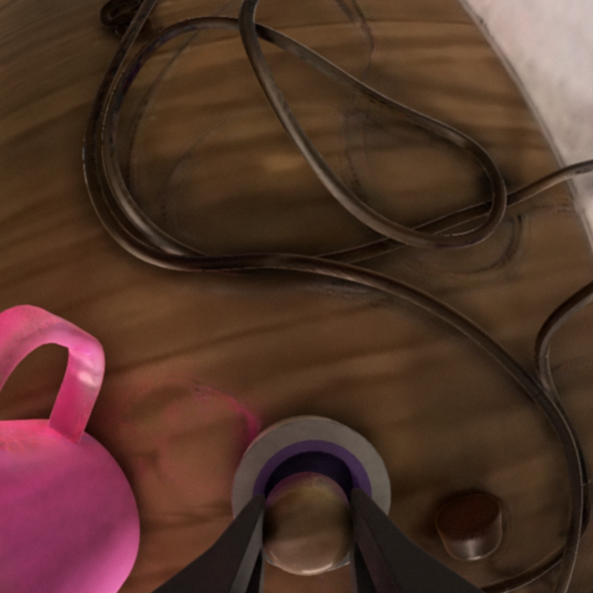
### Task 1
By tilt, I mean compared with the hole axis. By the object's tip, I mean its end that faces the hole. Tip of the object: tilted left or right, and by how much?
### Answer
Right by 4°
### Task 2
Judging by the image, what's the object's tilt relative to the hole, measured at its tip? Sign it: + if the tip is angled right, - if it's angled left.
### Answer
4°
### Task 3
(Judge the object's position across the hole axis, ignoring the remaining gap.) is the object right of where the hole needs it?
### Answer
no
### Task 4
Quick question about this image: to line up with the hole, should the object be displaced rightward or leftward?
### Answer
It should be displaced rightward.
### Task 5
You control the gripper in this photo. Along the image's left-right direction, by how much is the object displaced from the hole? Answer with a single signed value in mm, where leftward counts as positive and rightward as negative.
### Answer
+2.8 mm
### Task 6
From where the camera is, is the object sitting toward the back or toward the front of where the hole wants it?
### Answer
back
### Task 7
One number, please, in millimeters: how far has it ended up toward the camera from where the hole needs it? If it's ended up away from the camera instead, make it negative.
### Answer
-2.4 mm
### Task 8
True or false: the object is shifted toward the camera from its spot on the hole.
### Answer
False
